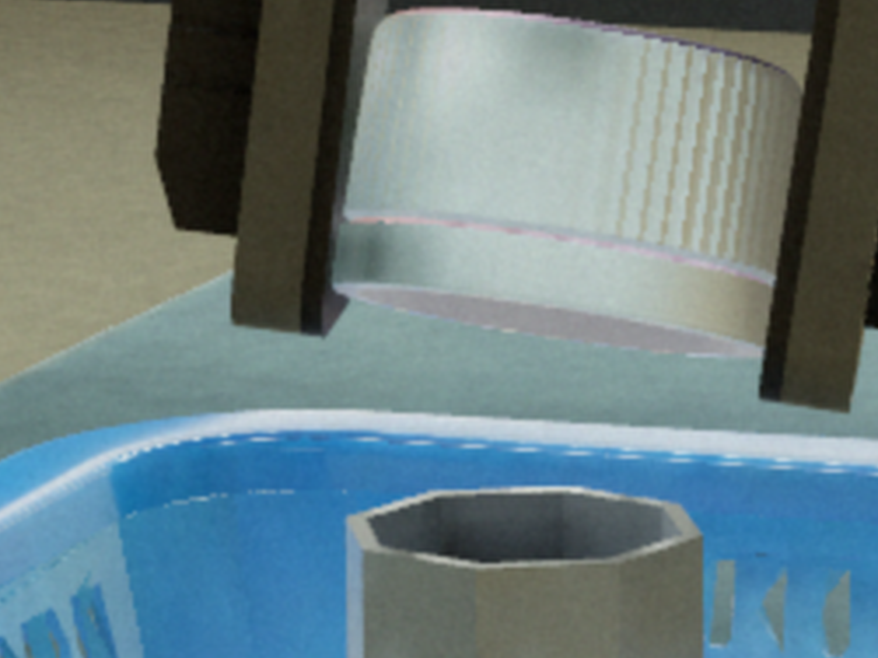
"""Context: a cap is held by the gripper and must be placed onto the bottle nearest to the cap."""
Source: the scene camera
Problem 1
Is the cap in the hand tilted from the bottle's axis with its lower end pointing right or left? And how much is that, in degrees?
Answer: Left, 9 deg
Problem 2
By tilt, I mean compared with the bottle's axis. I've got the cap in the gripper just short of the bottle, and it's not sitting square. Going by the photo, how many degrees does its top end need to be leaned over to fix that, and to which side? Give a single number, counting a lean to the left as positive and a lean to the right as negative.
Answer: 9°
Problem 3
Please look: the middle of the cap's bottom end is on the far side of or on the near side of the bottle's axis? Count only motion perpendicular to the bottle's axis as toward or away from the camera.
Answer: Near side
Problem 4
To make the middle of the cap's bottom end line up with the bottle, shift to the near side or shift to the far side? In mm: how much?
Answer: Far side, 5.8 mm
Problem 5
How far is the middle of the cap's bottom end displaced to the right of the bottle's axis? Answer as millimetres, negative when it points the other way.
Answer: 2.1
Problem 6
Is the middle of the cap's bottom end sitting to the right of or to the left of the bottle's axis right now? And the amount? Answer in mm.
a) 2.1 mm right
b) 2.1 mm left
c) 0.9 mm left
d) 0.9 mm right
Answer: a
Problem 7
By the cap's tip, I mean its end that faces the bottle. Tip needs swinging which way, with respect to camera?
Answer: Away from the camera.
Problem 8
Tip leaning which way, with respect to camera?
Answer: Toward the camera.
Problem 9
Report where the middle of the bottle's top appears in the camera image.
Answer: (522, 526)
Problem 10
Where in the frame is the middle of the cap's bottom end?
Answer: (549, 322)
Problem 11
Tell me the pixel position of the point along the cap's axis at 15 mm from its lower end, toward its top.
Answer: (581, 117)
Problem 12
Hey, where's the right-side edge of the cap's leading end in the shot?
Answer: (771, 355)
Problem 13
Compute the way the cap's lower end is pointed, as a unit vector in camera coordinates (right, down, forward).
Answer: [-0.15, 0.99, -0.06]
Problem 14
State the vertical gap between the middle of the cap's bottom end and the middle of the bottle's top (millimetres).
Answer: 16.4 mm
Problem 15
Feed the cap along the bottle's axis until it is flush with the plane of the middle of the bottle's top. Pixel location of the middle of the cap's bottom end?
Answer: (551, 544)
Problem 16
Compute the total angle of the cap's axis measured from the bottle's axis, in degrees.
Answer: 18 deg
